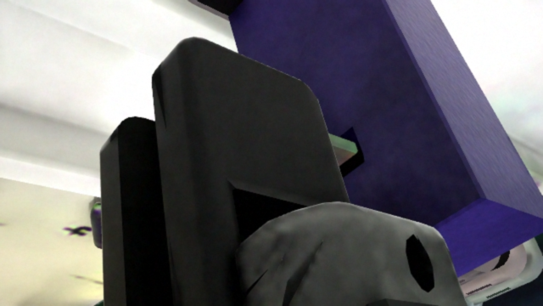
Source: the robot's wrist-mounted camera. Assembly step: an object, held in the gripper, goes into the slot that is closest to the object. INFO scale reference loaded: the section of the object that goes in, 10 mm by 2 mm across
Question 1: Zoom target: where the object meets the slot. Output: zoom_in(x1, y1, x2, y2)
zoom_in(283, 20, 543, 280)
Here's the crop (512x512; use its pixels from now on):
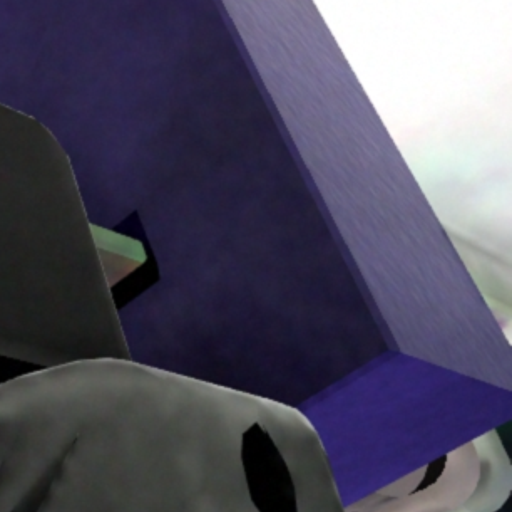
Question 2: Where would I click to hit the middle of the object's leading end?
[100, 285]
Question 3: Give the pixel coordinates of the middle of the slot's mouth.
[86, 290]
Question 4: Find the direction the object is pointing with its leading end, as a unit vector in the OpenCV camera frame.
[0.74, 0.22, 0.63]
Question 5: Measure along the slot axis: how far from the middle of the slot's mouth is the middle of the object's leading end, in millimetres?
5.0 mm
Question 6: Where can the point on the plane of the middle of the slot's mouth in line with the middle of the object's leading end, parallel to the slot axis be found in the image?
[140, 297]
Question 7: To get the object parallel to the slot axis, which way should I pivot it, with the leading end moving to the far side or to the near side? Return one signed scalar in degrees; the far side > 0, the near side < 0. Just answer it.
1
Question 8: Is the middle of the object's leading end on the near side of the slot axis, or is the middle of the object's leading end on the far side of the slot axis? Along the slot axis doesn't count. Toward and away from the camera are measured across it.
near side
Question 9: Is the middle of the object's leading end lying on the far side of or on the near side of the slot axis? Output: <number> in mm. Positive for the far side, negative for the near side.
-6.1
